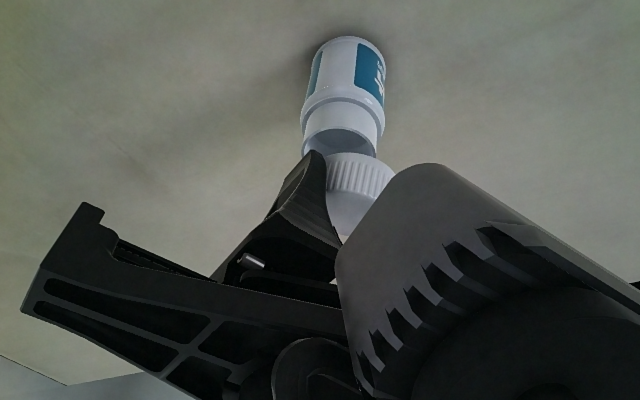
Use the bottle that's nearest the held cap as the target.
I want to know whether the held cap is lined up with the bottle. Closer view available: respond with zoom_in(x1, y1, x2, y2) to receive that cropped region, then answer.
zoom_in(280, 80, 460, 260)
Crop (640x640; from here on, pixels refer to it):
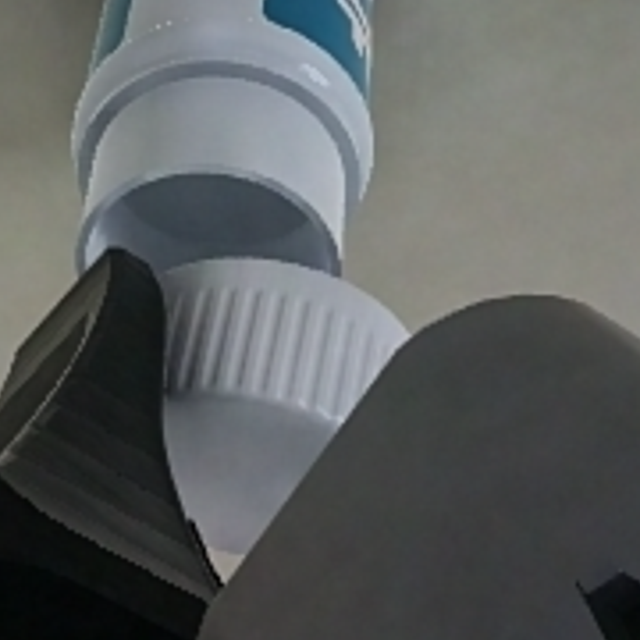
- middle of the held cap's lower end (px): [267, 354]
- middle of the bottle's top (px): [207, 271]
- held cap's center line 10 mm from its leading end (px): [253, 424]
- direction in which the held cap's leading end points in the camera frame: [0.20, -0.82, 0.53]
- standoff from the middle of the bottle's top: 0.0043 m
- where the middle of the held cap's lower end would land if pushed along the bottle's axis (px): [269, 329]
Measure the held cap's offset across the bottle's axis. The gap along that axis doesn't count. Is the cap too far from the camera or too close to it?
Too far from the camera, by 8.2 mm.
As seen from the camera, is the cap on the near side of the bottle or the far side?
far
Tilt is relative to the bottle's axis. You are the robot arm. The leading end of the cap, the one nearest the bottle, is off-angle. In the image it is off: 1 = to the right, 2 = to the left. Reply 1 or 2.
1
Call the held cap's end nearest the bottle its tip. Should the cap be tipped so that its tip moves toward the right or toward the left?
Its tip should move toward the left.
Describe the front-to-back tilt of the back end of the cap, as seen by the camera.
Leaning away from the camera
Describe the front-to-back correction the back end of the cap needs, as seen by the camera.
Leaning toward the camera
